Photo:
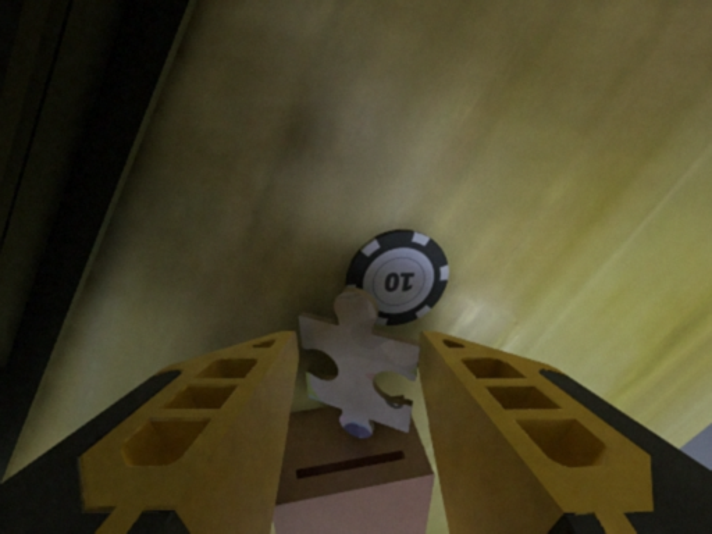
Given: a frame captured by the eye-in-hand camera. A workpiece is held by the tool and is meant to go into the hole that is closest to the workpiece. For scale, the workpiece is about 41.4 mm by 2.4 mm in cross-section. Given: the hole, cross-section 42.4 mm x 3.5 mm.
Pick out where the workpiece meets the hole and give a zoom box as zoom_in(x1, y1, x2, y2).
zoom_in(210, 200, 540, 530)
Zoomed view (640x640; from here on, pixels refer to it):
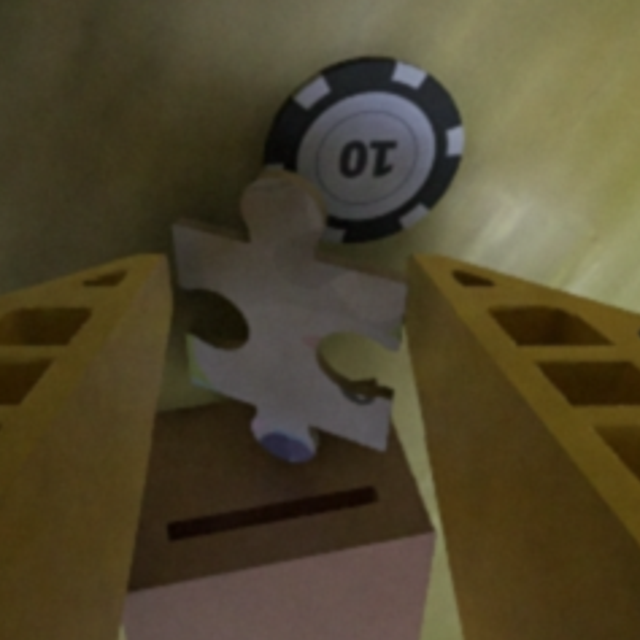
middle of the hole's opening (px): x=274, y=512
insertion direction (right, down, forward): [0.02, 0.91, 0.42]
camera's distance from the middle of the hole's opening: 13.3 cm
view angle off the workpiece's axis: 32 degrees
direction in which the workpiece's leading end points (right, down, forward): [0.00, 0.88, 0.47]
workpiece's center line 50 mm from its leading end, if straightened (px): x=280, y=264
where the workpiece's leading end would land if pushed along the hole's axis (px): x=285, y=460

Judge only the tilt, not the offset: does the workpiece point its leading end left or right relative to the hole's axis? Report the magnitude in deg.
left, 1 degree

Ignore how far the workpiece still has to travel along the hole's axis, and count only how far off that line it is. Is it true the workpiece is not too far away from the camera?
No

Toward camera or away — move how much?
10.6 mm toward the camera.

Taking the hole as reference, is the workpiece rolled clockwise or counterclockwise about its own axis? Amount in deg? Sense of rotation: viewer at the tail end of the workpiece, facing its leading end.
clockwise, 31 degrees

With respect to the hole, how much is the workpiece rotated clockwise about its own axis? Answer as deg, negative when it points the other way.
31

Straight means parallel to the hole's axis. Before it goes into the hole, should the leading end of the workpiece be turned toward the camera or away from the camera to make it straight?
toward

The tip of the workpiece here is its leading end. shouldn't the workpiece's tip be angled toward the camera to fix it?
yes

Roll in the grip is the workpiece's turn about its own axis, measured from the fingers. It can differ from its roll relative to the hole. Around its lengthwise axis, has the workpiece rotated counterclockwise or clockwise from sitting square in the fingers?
clockwise
